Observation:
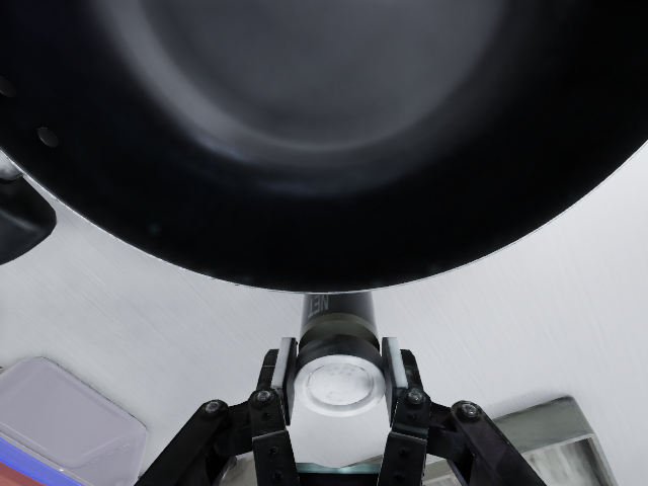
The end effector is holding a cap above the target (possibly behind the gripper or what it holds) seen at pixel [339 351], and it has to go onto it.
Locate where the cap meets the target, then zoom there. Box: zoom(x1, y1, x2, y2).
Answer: zoom(270, 290, 420, 440)
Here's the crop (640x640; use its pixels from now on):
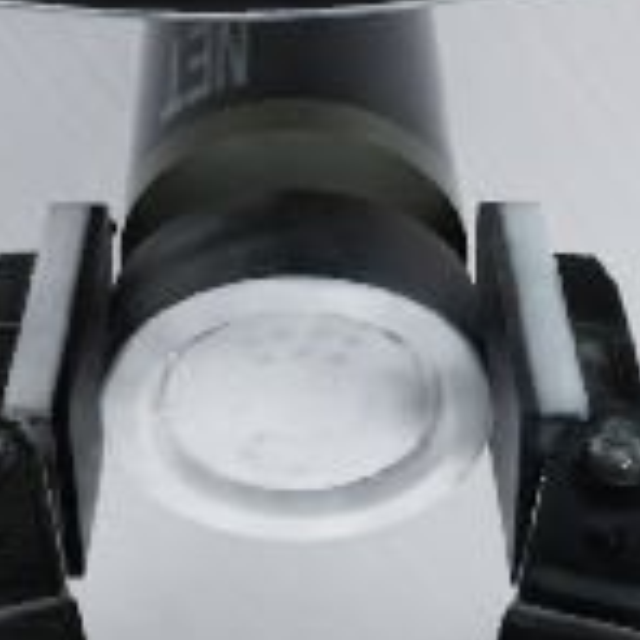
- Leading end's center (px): (293, 323)
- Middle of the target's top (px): (293, 262)
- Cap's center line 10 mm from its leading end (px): (295, 398)
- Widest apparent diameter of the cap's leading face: 372 px
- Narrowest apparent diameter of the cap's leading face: 252 px
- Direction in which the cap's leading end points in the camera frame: [0.01, -0.54, 0.84]
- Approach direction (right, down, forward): [0.03, -0.51, 0.86]
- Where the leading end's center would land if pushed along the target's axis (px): (293, 241)
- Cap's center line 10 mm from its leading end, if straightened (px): (294, 396)

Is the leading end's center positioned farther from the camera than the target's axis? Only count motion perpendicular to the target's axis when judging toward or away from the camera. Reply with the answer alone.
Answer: No

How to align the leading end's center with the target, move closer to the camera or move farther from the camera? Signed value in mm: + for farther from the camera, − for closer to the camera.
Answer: +3.2

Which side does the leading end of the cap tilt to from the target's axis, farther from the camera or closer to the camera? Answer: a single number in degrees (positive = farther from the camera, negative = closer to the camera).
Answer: -2

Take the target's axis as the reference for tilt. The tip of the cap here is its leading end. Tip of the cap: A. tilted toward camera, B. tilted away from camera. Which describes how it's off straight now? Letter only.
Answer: A
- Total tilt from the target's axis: 2°
